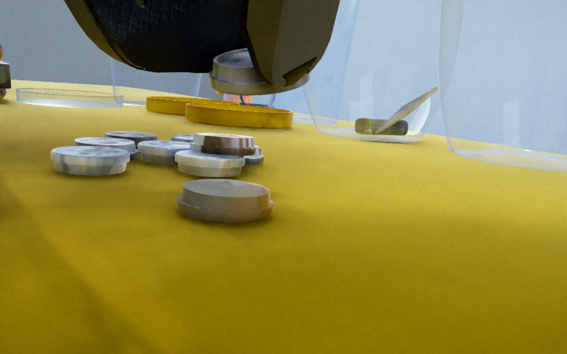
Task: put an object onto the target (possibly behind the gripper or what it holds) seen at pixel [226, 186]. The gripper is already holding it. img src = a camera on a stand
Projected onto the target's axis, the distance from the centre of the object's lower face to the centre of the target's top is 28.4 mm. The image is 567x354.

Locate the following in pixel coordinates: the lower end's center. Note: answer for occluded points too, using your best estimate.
x=260, y=81
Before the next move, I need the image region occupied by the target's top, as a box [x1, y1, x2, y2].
[182, 178, 269, 196]
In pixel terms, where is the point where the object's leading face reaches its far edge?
x=258, y=69
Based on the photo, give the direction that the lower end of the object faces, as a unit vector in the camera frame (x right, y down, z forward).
[0.06, 0.90, 0.42]
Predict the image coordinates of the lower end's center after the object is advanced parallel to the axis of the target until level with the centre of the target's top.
x=253, y=189
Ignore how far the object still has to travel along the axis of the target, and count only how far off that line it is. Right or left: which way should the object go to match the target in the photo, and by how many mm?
Left, 7.1 mm
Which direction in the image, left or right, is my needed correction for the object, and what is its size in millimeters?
Left, 7.1 mm
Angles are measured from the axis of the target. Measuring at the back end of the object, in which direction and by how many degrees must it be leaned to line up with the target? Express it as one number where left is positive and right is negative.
-9°
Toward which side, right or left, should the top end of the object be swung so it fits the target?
right
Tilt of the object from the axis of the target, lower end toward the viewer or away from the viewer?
away
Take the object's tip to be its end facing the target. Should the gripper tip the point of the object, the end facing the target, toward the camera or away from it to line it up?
Toward the camera
